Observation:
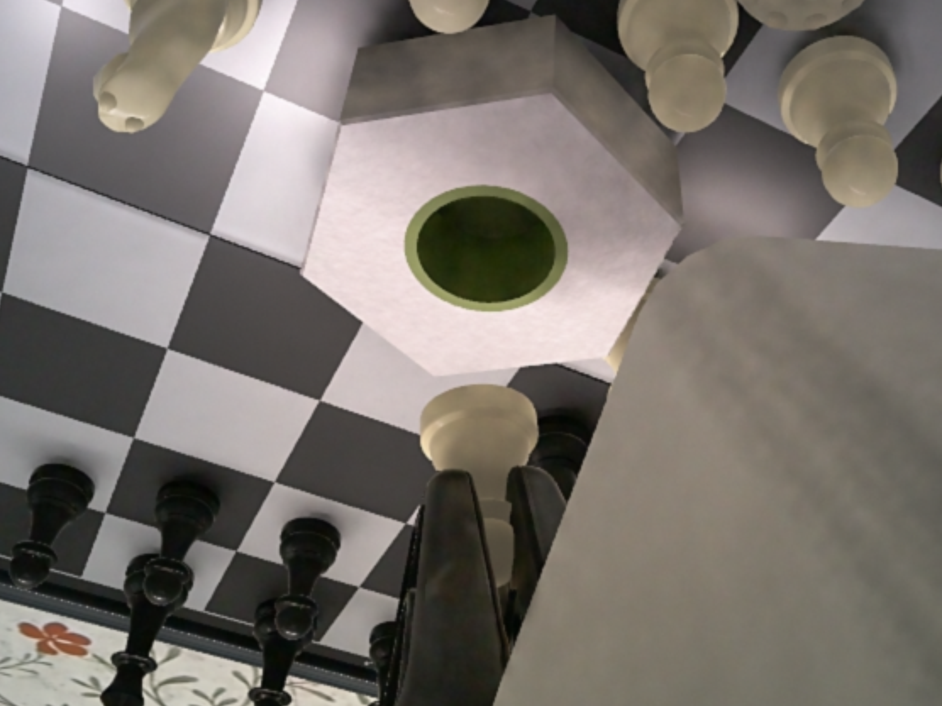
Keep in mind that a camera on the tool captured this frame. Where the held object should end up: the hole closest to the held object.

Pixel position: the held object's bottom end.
(477, 417)
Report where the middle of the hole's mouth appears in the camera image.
(486, 251)
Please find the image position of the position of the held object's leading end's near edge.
(481, 382)
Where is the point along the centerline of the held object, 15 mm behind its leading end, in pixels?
(485, 518)
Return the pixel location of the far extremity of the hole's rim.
(481, 302)
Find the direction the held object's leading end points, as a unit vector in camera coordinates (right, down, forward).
[-0.08, -0.80, 0.60]
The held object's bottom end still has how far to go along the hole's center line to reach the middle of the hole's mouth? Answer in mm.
20 mm
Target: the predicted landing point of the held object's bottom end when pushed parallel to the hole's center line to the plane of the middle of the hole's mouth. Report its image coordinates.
(486, 310)
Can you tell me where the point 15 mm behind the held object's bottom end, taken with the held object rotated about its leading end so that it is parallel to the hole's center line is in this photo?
(470, 510)
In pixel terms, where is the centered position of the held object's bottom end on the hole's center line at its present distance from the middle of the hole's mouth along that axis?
(476, 359)
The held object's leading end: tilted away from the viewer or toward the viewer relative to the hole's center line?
toward
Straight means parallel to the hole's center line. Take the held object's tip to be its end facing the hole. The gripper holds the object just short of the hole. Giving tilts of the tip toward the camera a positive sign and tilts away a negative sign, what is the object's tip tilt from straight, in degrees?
+6°
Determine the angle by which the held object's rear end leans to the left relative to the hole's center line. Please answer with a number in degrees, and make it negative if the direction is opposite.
-7
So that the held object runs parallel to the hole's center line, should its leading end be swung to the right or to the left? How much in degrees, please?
right, 7°
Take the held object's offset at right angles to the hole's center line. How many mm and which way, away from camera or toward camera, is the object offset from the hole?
11 mm away from the camera.
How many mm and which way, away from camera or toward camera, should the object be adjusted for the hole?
11 mm toward the camera.
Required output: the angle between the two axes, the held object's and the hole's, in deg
9°
